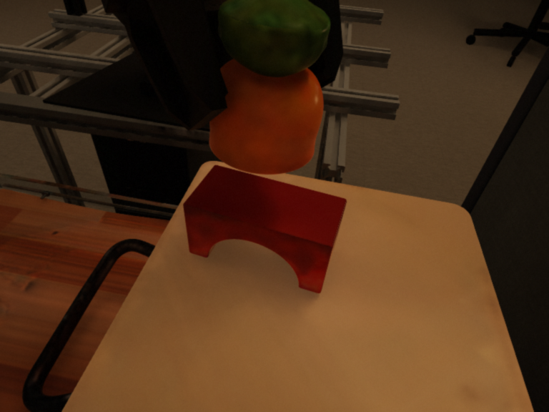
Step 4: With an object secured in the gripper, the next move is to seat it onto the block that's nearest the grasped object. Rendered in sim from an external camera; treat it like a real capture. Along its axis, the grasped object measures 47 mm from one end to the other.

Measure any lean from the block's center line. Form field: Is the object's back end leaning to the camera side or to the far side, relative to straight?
The back end leans 1.5° to the far side.
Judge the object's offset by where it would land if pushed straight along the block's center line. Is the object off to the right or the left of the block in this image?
The left
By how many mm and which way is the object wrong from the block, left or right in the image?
3 mm left
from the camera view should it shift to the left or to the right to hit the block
to the right
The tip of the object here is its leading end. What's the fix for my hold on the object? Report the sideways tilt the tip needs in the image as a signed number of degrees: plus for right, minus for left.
2.7°
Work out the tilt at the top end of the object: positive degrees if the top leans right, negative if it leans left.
+2.7°
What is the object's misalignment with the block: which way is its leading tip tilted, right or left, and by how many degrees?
Left, 2.7 degrees
